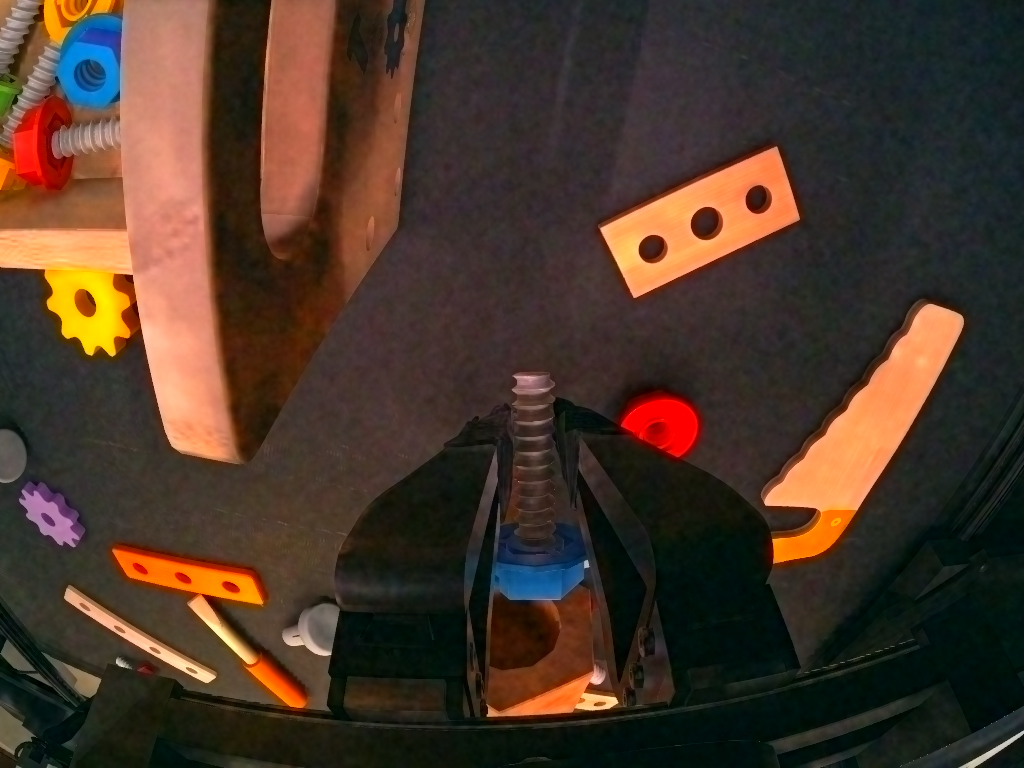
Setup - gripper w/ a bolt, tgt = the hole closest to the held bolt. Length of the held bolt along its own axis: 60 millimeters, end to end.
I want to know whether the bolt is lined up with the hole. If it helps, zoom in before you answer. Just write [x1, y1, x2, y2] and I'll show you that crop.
[290, 248, 810, 768]
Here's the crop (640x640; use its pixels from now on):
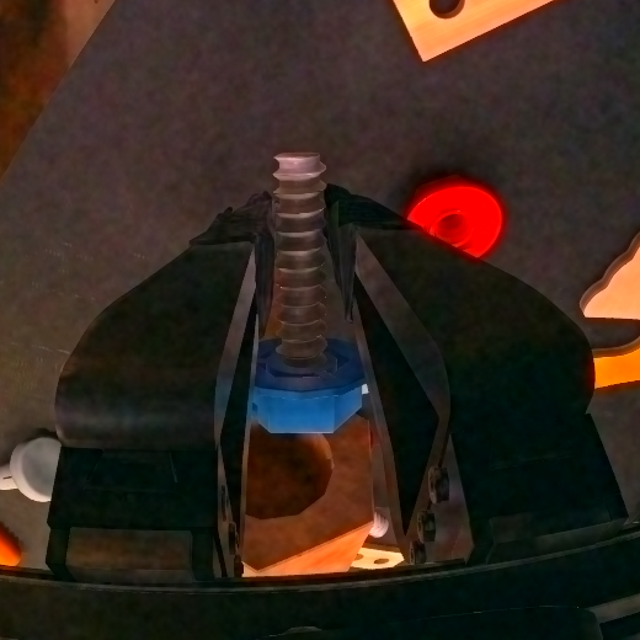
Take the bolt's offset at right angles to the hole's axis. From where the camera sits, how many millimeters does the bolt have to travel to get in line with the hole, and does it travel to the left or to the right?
6.0 mm, to the left
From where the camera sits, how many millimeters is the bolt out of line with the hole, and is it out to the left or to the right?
6.0 mm, to the right
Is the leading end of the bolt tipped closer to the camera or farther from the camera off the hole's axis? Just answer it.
closer
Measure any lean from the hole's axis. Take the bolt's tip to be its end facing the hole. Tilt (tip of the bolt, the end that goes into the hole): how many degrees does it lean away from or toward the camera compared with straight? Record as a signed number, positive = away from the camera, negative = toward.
-26°
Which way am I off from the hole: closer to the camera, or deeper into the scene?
Deeper into the scene.
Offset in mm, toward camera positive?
-2.4 mm
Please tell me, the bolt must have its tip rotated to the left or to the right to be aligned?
To the left.
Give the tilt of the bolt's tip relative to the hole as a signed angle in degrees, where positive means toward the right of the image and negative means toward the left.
+12°
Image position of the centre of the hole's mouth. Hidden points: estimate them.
(265, 459)
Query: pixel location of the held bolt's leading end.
(301, 410)
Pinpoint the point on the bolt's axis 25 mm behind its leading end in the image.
(301, 310)
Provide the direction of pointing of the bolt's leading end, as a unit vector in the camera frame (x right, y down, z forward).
[0.02, 1.00, 0.09]
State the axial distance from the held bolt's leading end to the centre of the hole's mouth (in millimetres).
21.0
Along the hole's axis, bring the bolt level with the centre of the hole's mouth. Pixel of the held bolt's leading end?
(289, 457)
